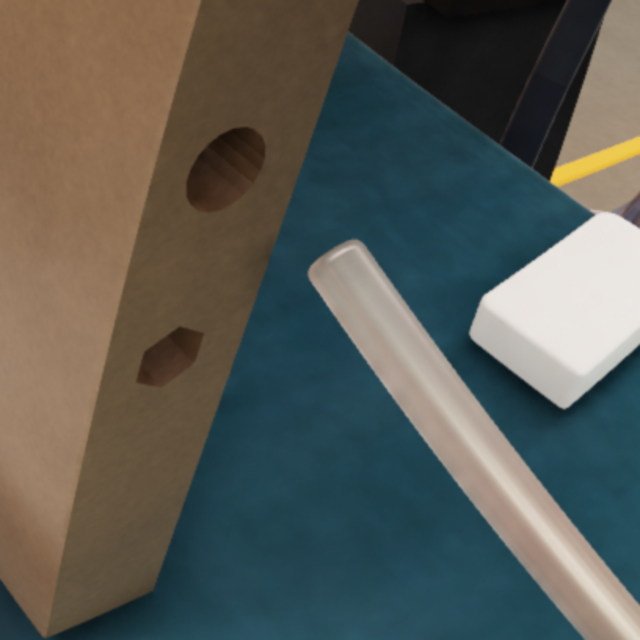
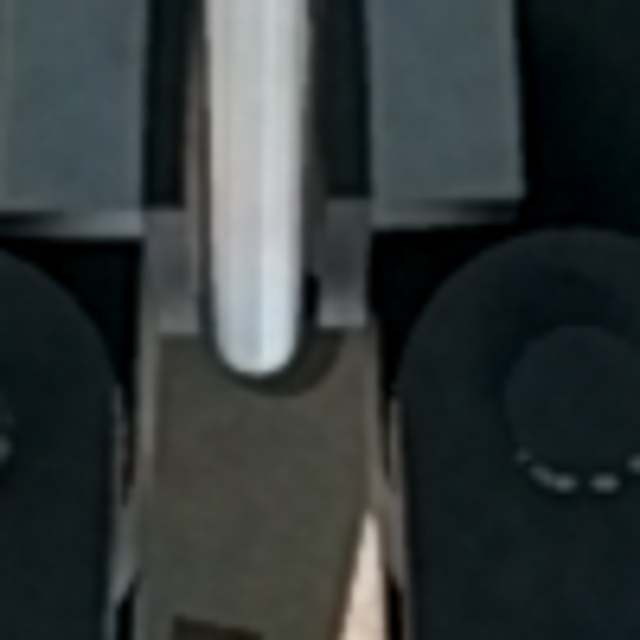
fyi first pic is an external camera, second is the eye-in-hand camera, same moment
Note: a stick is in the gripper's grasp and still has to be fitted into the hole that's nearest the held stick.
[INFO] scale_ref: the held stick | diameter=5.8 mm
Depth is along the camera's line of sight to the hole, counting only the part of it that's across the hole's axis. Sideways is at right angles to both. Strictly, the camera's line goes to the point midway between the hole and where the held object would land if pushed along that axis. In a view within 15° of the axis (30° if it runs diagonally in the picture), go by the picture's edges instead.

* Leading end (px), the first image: (331, 253)
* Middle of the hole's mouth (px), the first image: (226, 170)
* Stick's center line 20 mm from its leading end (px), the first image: (459, 431)
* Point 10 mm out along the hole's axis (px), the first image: (296, 227)
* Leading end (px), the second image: (256, 336)
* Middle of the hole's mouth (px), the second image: (279, 332)
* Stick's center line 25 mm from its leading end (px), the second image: (256, 218)
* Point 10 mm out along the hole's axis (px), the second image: (279, 352)
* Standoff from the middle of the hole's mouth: 13.2 mm
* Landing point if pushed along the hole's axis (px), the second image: (257, 310)
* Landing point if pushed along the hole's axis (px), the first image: (238, 178)
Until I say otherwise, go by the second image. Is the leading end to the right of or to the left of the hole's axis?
Left
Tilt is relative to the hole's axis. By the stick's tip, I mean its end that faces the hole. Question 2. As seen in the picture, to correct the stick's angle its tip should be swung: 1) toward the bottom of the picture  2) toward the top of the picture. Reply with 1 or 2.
2
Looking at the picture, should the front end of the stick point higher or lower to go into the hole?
higher
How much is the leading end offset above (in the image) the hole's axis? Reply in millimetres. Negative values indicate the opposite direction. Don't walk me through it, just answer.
1.7
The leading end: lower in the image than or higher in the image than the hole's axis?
Higher
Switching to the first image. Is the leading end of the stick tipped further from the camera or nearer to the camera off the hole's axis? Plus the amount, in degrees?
Nearer, 19 degrees
